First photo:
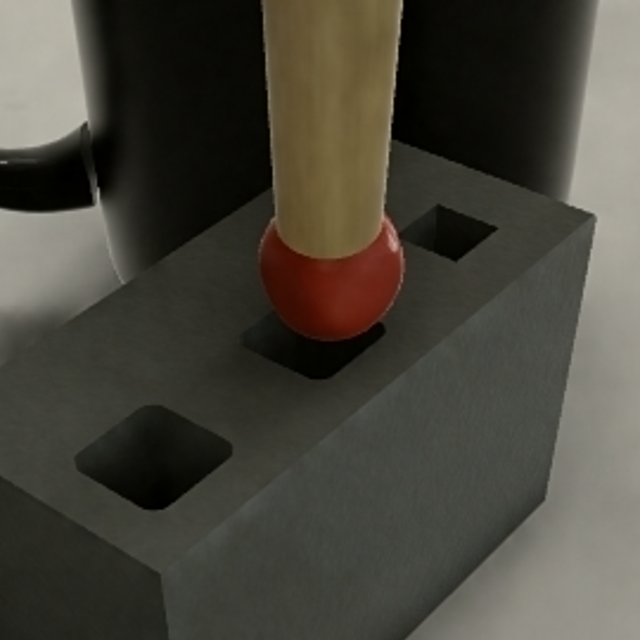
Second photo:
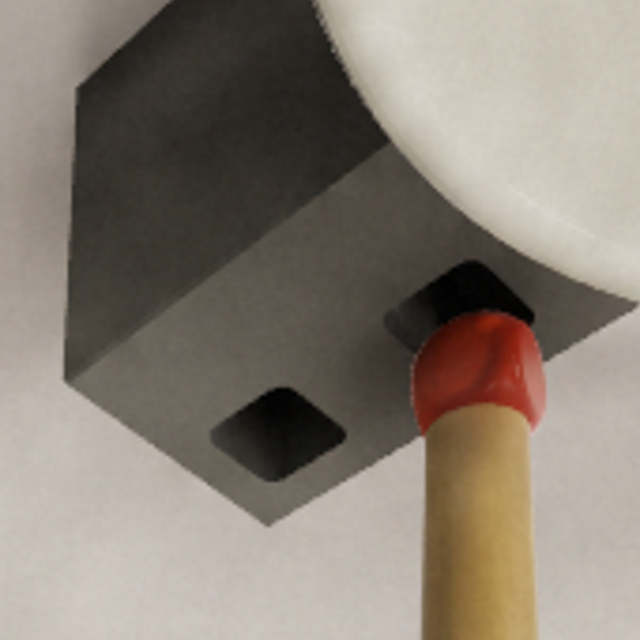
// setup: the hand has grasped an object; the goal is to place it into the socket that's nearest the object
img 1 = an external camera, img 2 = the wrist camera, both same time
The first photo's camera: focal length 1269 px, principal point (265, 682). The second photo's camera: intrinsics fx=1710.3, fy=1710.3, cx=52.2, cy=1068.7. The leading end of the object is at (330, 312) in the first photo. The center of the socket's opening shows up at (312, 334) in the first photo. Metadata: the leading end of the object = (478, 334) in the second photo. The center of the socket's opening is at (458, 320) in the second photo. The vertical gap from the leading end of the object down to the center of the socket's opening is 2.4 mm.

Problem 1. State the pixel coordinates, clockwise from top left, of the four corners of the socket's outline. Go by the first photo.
(231, 340), (304, 287), (393, 327), (321, 385)
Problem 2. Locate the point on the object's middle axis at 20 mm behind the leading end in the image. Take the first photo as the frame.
(332, 155)
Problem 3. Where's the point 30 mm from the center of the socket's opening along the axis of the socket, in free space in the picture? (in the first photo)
(310, 62)
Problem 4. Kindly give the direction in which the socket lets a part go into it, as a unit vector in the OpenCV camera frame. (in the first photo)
[0.03, 0.63, 0.77]
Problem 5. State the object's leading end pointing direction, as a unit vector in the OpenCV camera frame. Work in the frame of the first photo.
[0.03, 0.51, 0.86]
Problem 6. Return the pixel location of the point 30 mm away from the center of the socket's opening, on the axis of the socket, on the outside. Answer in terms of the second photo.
(471, 545)
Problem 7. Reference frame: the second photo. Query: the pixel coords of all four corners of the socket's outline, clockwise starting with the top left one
(375, 320), (474, 253), (542, 320), (444, 380)
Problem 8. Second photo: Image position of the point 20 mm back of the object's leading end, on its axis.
(479, 501)
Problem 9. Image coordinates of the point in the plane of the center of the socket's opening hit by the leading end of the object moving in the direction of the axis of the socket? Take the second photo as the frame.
(477, 317)
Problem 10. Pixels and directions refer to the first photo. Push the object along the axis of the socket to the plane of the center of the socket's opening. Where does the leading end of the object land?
(330, 330)
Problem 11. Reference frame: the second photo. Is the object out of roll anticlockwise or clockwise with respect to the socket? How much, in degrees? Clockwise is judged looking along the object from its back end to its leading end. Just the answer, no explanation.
14° clockwise
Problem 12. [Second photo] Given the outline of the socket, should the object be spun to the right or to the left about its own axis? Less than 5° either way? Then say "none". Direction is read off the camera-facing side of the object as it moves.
left
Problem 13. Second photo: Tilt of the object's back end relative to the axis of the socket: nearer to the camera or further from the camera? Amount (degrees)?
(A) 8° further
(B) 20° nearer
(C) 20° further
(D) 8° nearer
A
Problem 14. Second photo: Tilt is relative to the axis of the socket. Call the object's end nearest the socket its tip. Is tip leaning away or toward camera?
toward
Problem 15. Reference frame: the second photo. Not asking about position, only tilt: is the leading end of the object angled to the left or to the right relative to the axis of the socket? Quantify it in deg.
3° right
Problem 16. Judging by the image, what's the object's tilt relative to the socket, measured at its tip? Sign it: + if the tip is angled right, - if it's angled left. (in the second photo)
3°
